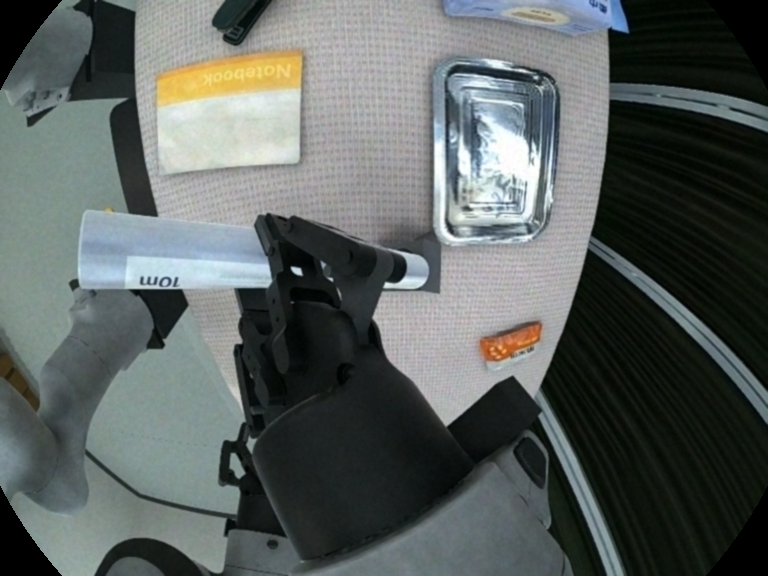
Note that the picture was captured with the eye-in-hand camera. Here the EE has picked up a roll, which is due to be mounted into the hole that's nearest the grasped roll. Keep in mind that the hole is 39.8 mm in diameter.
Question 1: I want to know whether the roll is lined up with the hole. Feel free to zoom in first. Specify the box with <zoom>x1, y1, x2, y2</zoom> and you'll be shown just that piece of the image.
<zoom>360, 220, 470, 330</zoom>
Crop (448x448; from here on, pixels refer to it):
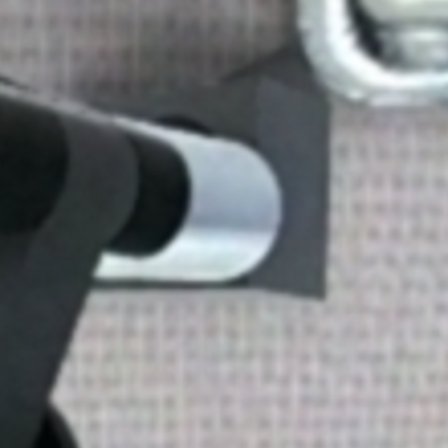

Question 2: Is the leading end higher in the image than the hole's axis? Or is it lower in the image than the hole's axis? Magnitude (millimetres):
lower, 4.3 mm

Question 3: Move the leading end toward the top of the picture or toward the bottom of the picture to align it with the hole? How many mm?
up, 4.3 mm

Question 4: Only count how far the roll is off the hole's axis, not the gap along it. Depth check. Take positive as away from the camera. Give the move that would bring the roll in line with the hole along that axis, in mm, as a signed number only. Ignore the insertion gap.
+24.9

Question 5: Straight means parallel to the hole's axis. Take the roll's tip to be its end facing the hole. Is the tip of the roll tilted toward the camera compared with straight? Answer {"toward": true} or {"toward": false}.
{"toward": false}
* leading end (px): (221, 210)
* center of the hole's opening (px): (167, 181)
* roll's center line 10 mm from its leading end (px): (203, 208)
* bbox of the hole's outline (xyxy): [117, 115, 221, 248]
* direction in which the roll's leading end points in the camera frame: [0.59, 0.00, 0.81]
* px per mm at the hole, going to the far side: 2.6
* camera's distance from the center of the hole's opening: 35.5 cm
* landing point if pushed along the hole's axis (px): (228, 212)
